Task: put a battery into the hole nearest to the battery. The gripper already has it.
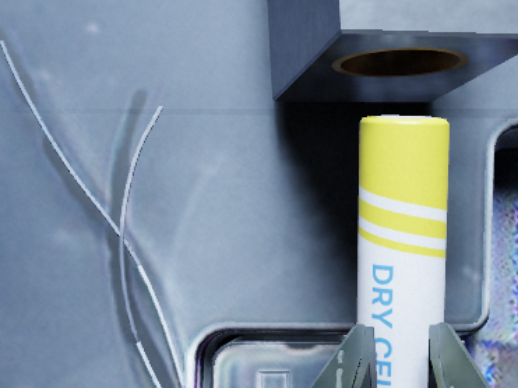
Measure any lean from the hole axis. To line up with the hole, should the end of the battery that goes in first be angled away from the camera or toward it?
away

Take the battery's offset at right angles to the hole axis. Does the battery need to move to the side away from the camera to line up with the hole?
Yes

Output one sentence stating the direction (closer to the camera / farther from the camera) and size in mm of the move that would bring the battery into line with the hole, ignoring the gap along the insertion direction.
Move it 8.3 mm farther from the camera.

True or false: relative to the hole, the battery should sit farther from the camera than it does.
True

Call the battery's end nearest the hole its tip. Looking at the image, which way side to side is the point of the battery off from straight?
Right
